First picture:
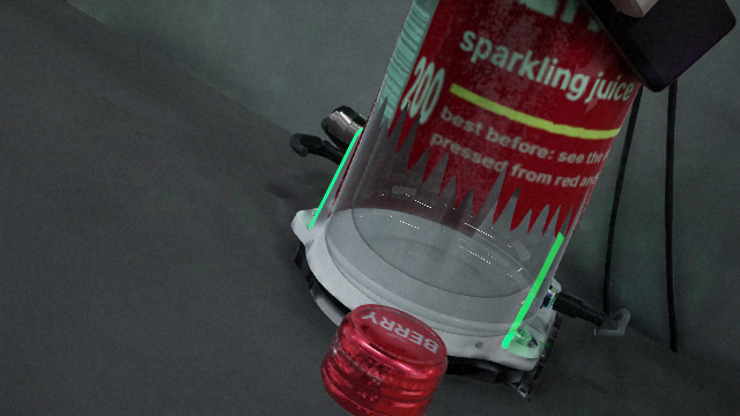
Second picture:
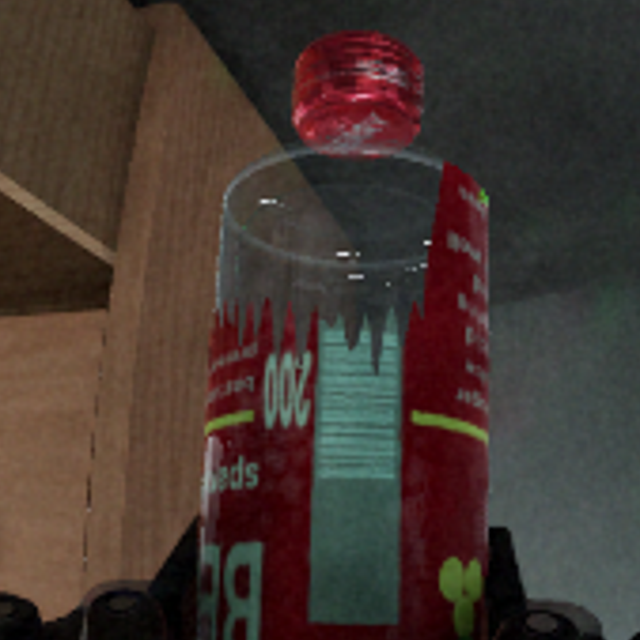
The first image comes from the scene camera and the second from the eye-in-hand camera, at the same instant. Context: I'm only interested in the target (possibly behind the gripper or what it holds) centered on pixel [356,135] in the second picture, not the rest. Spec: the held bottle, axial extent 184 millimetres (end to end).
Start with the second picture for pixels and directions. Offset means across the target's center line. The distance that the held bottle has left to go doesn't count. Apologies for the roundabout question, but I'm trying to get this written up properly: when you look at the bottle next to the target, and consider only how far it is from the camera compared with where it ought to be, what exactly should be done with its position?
Move it closer to the camera
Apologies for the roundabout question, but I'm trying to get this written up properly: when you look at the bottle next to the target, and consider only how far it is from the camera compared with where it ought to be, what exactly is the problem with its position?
It's too far from the camera
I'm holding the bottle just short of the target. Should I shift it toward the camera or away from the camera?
I should shift it toward the camera.
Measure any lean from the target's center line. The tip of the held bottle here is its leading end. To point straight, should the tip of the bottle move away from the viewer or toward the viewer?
toward
